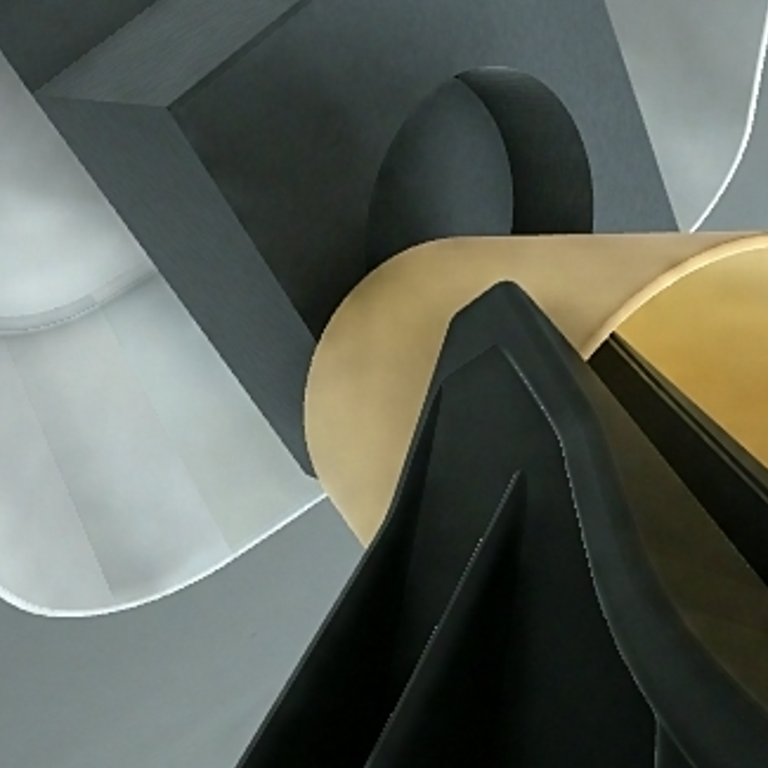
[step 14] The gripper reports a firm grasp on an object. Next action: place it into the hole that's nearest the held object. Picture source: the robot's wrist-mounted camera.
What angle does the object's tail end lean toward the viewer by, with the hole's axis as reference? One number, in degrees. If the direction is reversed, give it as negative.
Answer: +15
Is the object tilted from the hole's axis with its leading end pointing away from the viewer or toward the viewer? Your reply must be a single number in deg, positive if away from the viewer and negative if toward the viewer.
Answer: +15
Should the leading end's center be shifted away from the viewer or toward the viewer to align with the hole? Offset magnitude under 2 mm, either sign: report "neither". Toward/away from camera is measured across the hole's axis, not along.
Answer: away
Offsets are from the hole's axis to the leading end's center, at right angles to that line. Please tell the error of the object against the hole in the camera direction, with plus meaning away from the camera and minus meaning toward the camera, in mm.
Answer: -14.5 mm
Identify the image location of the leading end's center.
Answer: (450, 394)
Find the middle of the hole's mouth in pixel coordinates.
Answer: (491, 234)
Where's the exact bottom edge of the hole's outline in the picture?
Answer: (452, 392)
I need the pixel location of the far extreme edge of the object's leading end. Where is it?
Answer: (571, 419)
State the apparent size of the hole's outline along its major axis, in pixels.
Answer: 329
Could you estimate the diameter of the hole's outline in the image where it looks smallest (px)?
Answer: 224
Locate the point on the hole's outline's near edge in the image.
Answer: (371, 195)
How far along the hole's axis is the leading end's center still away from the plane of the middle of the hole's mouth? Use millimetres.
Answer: 13.2 mm
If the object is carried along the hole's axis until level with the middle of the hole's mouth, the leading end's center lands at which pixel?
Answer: (401, 378)
